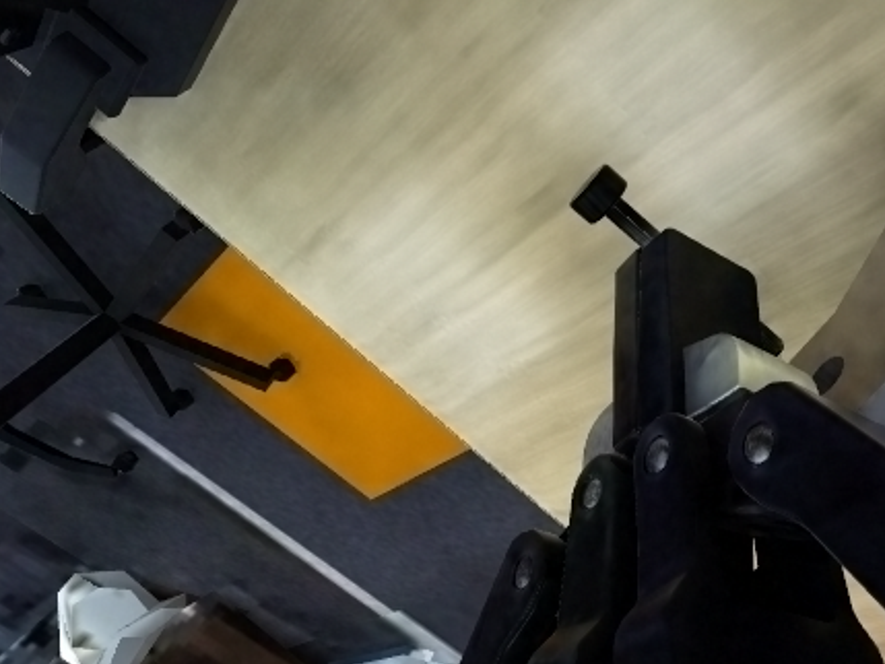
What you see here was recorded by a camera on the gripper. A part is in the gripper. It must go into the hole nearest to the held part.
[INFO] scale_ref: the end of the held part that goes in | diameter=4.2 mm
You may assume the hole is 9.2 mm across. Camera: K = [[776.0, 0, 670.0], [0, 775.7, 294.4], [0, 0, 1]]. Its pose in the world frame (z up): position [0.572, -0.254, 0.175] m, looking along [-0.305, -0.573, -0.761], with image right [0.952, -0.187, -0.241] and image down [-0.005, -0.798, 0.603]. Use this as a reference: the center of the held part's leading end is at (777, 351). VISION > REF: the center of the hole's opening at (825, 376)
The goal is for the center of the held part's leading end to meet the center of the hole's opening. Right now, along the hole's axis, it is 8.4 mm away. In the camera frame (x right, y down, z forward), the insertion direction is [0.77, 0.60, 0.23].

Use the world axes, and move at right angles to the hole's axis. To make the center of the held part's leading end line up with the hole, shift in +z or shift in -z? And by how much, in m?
0.0029 m +z
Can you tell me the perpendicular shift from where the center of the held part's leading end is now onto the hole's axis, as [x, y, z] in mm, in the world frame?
[3.3, 2.9, 2.9]
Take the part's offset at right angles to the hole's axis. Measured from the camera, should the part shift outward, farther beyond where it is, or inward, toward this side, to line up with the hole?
Inward
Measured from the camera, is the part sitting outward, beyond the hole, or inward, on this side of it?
Outward
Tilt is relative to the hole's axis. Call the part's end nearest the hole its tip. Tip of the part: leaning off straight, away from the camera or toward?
Away
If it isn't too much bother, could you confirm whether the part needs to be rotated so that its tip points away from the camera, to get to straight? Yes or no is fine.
No
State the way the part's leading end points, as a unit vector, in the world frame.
[0.61, -0.79, 0.00]
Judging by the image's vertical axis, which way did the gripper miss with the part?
Down
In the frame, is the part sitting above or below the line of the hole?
Below
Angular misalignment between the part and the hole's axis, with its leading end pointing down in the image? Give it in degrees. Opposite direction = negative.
2.8
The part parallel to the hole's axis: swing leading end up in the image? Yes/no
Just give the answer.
Yes
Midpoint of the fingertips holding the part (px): (685, 266)
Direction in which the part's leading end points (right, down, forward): [0.73, 0.63, 0.26]
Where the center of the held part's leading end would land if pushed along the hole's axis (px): (810, 376)
